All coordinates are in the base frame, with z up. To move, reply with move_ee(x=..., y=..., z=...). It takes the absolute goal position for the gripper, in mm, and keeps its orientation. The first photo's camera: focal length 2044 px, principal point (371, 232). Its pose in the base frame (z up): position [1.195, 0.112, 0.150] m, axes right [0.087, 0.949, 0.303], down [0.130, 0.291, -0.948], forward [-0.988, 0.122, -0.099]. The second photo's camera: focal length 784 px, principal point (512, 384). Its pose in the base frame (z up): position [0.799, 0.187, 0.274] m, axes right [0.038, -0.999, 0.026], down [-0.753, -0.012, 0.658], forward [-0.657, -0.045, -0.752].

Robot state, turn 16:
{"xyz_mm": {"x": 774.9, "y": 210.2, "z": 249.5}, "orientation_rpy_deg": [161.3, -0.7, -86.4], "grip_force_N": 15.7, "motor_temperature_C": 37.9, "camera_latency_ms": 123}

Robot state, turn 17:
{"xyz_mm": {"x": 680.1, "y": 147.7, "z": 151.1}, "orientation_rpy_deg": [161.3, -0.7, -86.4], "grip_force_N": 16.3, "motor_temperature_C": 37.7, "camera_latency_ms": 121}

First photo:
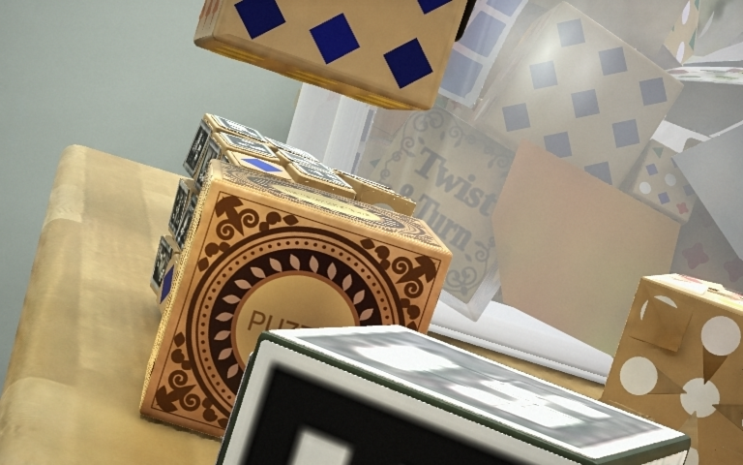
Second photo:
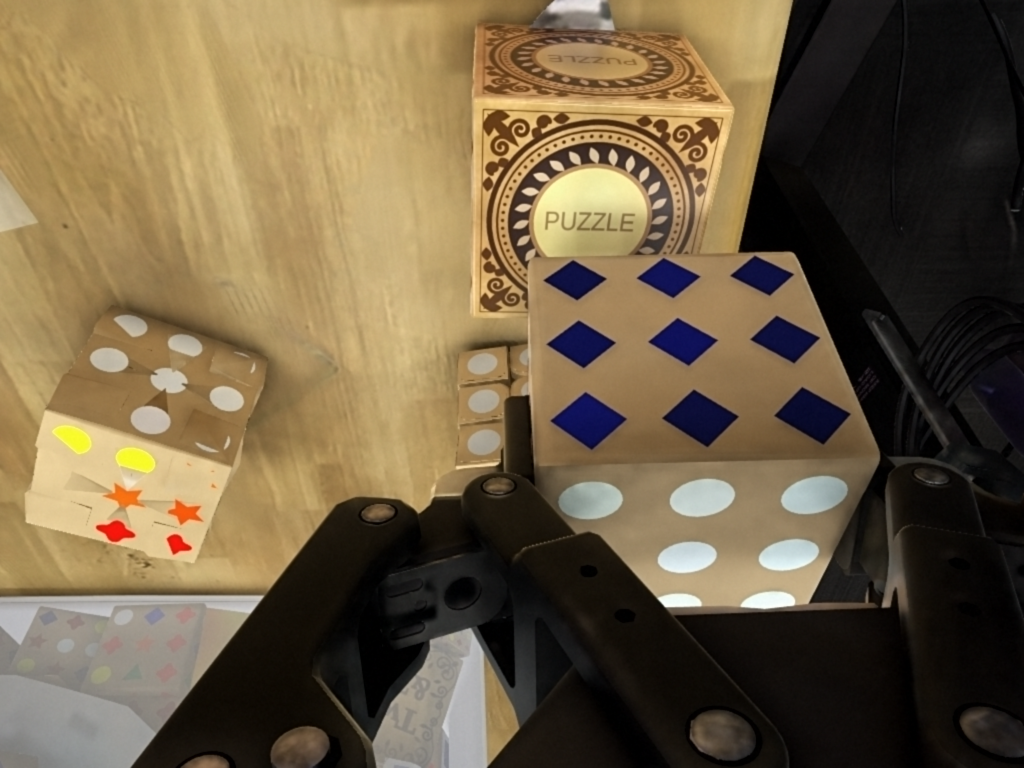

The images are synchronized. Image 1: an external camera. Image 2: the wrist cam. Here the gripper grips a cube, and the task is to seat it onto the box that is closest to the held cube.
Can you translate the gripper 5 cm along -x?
move_ee(x=630.1, y=147.7, z=151.1)

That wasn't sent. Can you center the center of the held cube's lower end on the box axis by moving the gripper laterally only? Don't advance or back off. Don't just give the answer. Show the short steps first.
Now at {"x": 680.1, "y": 147.7, "z": 151.1}
Move by {"x": 17.4, "y": 12.3, "z": 0.0}
x: 680.1 + 17.4 = 697.5
y: 147.7 + 12.3 = 160.0
z: 151.1 + 0.0 = 151.1
Answer: move_ee(x=697.5, y=160.0, z=151.1)

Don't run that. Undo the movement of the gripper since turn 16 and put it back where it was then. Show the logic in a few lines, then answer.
Now at {"x": 680.1, "y": 147.7, "z": 151.1}
Move by {"x": 94.8, "y": 62.5, "z": 98.4}
x: 680.1 + 94.8 = 774.9
y: 147.7 + 62.5 = 210.2
z: 151.1 + 98.4 = 249.5
Answer: move_ee(x=774.9, y=210.2, z=249.5)
